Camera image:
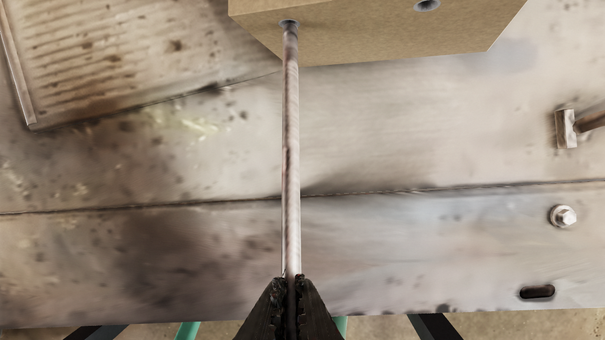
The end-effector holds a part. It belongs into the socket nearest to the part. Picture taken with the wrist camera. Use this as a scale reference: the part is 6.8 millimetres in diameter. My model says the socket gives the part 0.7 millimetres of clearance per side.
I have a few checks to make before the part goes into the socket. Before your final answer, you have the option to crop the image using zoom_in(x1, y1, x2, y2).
zoom_in(240, 0, 340, 100)
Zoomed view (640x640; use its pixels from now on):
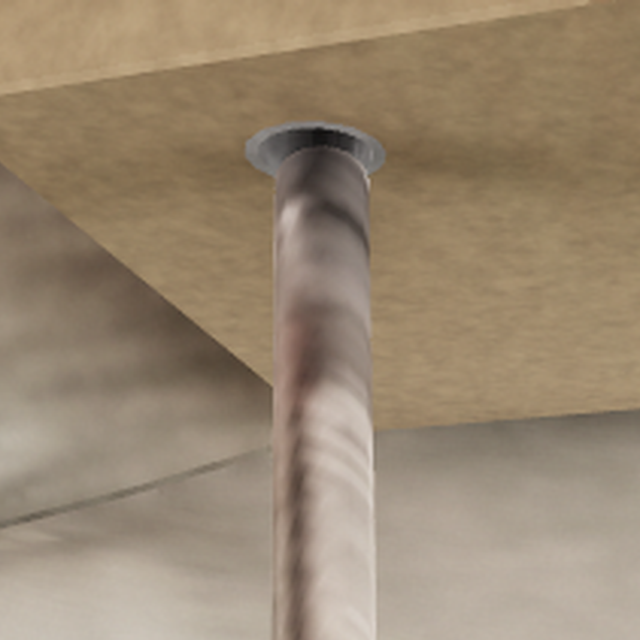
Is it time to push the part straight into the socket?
Not yet. Swing the part's back end 23° away from the camera, pivoting on its leading end. Then guide it straight in.
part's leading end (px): (321, 184)
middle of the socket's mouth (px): (315, 154)
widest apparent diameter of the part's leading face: 94 px
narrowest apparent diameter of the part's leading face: 75 px
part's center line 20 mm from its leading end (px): (322, 409)
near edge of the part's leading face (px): (322, 145)
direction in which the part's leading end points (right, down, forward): [-0.02, -0.93, 0.35]
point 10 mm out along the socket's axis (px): (313, 295)
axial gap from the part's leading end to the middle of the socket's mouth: 2.3 mm
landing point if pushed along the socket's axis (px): (322, 151)
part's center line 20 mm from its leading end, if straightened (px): (317, 467)
